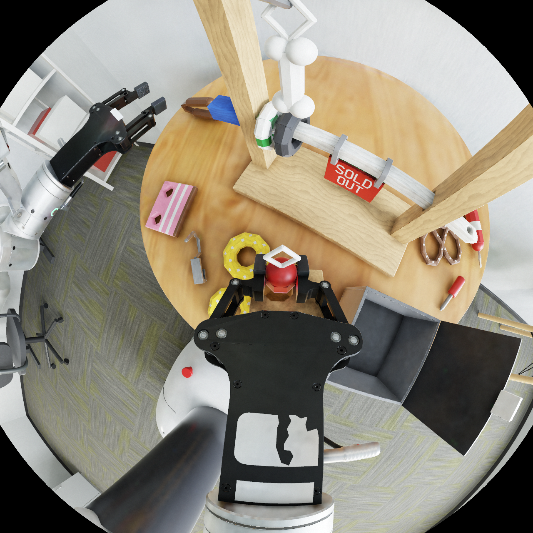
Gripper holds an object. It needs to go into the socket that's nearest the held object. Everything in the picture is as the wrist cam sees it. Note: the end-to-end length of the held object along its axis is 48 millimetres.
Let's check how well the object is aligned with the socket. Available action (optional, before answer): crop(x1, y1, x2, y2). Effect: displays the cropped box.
crop(210, 190, 360, 340)
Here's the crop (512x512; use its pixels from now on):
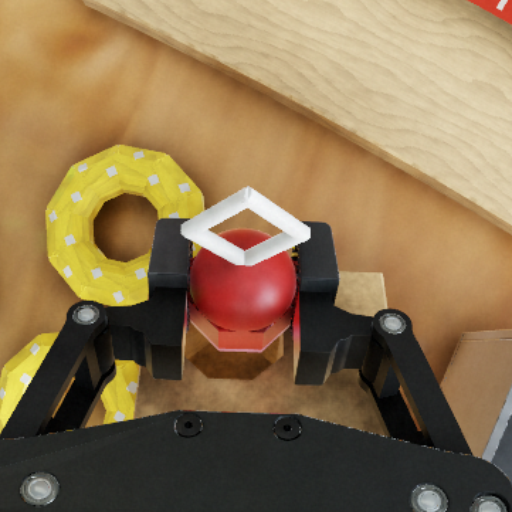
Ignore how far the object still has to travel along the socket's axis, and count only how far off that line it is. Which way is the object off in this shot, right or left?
It's off to the right.
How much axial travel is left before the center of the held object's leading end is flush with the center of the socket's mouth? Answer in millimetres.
5.2 mm
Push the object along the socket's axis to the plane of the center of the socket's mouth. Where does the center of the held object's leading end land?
x=240, y=319
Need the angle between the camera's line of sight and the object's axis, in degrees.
22
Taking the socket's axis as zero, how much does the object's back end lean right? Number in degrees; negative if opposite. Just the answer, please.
0
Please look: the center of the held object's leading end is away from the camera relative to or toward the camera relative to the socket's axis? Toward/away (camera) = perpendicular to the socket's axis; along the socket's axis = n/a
away
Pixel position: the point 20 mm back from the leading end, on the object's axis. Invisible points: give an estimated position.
x=243, y=266
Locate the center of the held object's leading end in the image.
x=241, y=305
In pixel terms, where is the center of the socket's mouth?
x=231, y=335
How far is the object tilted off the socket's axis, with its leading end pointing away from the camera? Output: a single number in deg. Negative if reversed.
16
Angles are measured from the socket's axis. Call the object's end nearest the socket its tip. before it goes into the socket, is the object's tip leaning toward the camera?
no
